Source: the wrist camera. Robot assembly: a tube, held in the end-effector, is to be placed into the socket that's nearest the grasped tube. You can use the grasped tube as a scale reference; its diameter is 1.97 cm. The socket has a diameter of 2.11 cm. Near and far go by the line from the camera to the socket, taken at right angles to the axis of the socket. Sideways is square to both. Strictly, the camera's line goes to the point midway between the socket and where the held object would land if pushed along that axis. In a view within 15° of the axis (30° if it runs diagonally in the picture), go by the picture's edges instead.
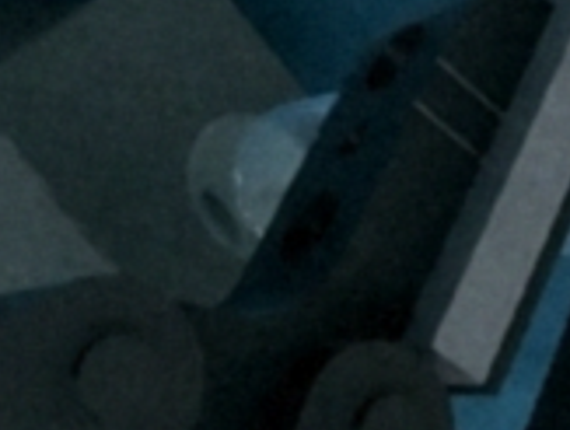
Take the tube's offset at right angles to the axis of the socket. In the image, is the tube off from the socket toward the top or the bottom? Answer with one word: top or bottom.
bottom

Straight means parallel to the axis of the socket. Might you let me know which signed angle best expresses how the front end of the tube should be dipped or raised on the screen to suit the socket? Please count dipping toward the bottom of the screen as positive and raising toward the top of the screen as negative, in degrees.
+13°

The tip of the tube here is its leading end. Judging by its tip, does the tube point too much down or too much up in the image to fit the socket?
up

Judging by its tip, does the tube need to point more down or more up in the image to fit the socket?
down

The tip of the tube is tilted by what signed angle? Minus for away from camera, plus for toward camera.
-14°

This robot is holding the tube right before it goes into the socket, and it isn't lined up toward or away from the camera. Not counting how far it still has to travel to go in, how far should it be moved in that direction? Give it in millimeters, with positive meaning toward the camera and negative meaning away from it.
-8 mm
